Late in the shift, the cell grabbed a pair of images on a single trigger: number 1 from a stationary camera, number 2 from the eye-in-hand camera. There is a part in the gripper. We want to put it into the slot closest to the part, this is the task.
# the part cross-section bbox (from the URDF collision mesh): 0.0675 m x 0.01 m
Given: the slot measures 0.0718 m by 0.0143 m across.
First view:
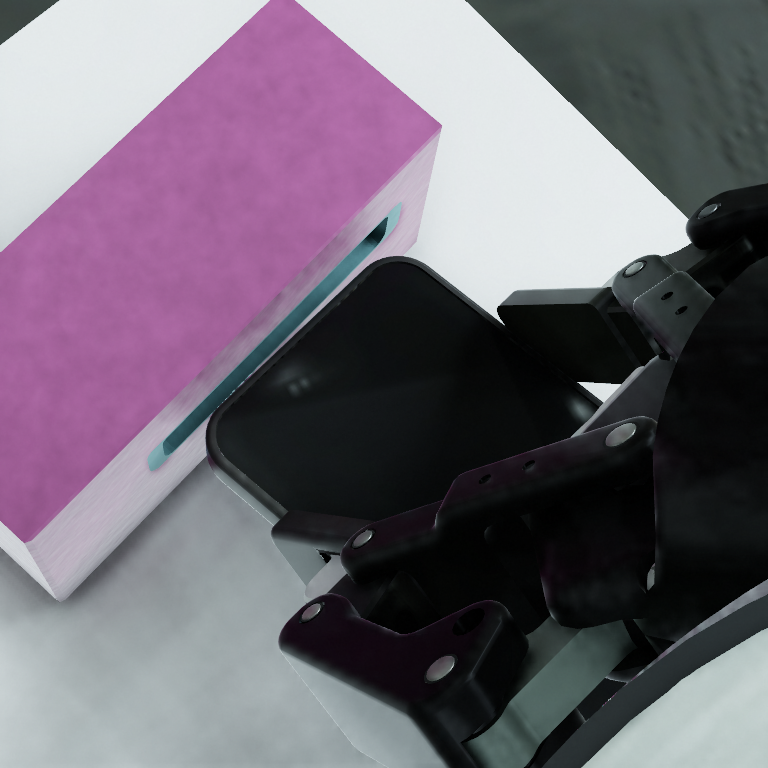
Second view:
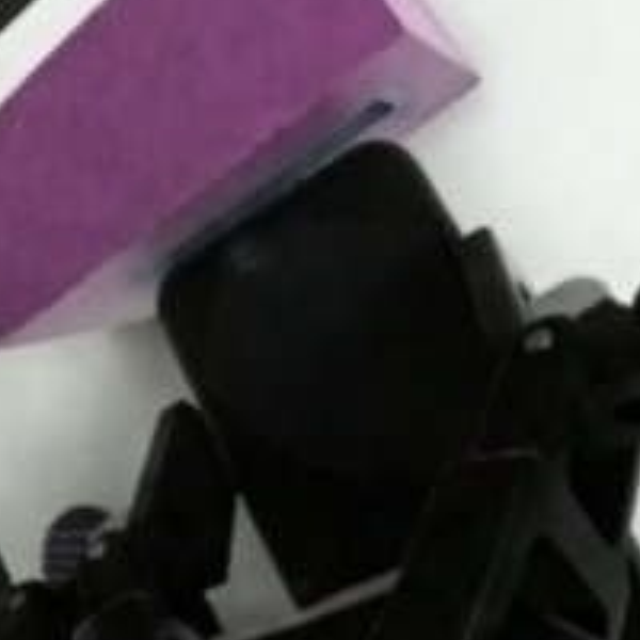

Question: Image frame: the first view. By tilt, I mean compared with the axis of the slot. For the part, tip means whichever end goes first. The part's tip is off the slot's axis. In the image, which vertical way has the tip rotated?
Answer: Down

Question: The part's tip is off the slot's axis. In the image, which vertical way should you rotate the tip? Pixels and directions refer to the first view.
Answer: Up

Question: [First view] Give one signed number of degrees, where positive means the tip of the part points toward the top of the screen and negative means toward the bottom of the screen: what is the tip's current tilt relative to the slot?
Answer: -2.3

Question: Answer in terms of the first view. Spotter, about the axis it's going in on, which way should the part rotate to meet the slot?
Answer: Counterclockwise

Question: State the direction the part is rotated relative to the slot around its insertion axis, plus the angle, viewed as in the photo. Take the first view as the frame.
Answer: clockwise, 7.4°

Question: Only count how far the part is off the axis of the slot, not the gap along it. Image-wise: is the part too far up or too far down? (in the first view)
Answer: Too far up

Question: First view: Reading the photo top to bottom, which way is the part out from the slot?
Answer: Toward the top

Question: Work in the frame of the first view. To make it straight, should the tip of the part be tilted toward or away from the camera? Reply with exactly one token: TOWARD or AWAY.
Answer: TOWARD
